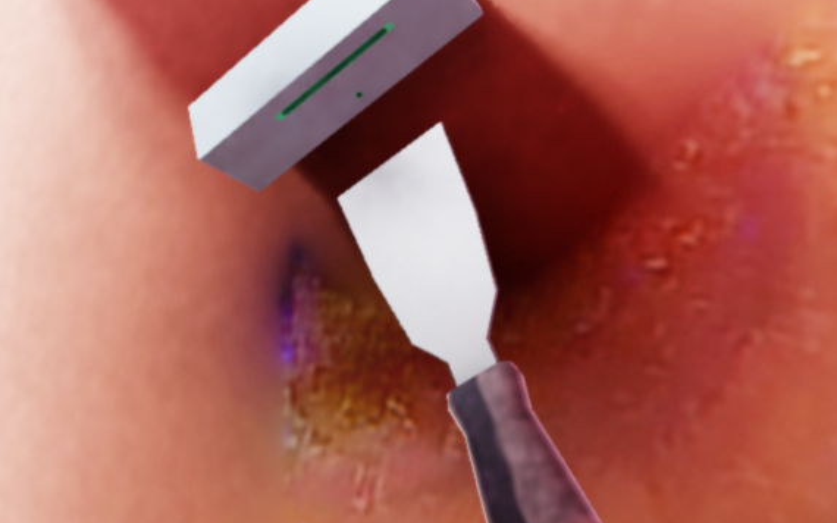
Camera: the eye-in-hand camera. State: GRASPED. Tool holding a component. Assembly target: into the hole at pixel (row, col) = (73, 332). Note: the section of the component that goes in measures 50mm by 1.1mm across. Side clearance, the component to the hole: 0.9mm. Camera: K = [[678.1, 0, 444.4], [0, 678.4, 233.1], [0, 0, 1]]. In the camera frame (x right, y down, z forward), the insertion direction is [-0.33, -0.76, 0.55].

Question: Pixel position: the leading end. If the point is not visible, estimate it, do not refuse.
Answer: x=388, y=161
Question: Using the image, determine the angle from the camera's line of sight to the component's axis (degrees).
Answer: 50 degrees
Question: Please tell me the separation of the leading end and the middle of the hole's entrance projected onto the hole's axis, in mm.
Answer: 31.8 mm
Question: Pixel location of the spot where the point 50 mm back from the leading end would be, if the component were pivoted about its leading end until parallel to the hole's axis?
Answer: x=431, y=268
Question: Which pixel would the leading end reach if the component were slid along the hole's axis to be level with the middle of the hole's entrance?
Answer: x=365, y=104
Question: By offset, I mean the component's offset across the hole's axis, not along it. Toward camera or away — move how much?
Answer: 20.6 mm toward the camera.
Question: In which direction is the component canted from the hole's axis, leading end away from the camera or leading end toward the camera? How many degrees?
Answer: Toward, 1 degree
